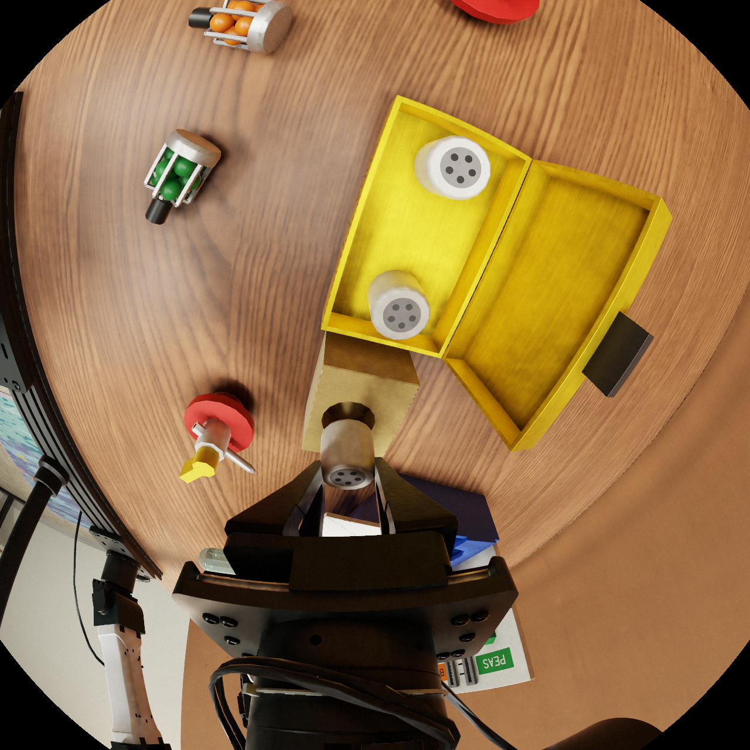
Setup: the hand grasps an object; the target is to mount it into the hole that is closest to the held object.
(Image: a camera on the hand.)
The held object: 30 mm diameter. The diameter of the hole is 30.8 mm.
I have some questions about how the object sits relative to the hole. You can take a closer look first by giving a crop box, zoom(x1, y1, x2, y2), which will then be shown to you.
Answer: zoom(270, 380, 390, 500)
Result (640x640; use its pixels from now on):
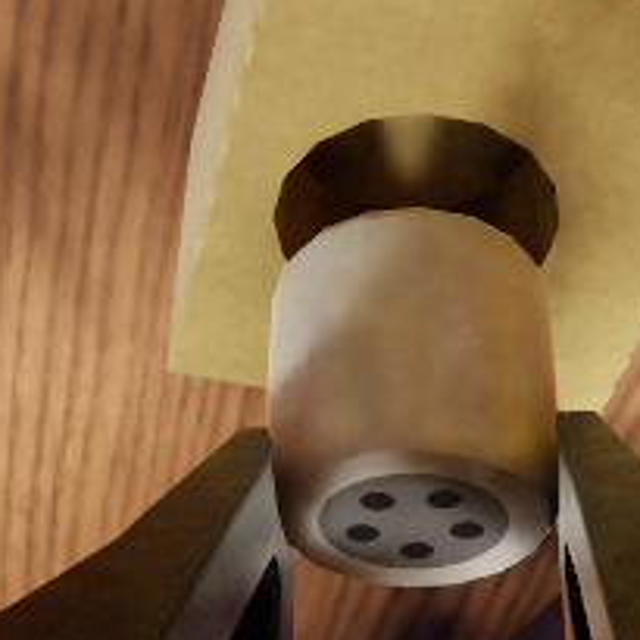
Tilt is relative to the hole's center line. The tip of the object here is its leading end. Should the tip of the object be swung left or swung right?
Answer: It should be swung left.
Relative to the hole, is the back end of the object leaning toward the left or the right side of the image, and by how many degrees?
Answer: Toward the left side, 2 degrees
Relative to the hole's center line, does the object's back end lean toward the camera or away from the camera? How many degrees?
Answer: Away, 5 degrees
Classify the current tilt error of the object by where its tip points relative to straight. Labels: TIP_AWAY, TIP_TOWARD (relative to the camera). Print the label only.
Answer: TIP_TOWARD
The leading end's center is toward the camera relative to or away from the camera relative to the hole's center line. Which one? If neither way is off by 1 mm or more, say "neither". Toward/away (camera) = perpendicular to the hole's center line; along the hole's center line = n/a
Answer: Away
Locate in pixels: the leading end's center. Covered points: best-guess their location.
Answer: [412, 288]
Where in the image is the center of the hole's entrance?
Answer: [417, 222]
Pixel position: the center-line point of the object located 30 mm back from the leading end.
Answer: [413, 523]
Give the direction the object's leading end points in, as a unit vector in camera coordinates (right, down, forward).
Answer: [-0.06, -0.65, 0.75]
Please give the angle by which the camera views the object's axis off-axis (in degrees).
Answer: 52 degrees
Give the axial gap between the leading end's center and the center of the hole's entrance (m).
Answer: 0.0031 m
